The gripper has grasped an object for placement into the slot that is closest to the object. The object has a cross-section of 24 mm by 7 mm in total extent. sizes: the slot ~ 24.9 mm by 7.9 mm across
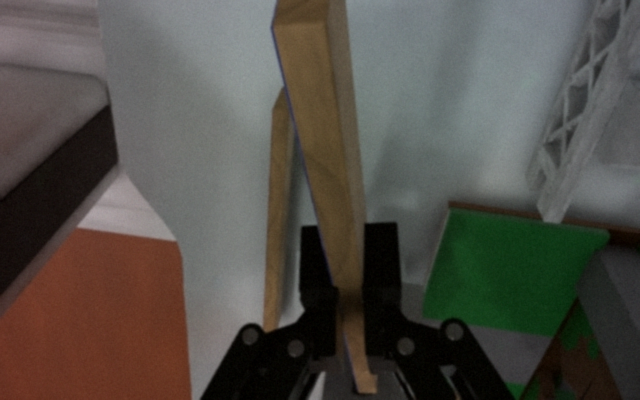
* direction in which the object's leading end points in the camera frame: [0.13, 0.59, 0.80]
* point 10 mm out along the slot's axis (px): [368, 359]
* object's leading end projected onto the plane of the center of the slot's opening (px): [365, 361]
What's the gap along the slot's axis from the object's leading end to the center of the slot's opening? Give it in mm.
Hard to tell from nearly end-on: roughly 0 to 16 mm. A look from the side would settle it.
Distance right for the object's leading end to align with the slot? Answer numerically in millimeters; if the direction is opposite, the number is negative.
+0.1
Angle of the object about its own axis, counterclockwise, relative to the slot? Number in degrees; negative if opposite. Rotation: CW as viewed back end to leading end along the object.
+5
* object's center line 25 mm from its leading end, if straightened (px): [376, 353]
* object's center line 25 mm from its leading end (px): [363, 333]
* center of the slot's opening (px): [365, 361]
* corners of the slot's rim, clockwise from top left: [358, 327], [378, 330], [372, 397], [351, 393]
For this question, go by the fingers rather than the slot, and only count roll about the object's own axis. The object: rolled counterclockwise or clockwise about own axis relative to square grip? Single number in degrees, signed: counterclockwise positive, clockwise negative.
-3
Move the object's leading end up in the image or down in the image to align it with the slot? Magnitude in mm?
0.1 mm up
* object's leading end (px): [368, 359]
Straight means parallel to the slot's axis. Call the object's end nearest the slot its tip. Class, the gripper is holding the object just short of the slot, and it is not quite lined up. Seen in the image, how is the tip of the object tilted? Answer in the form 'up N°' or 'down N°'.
down 14°
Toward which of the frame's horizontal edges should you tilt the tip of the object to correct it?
Toward the top edge
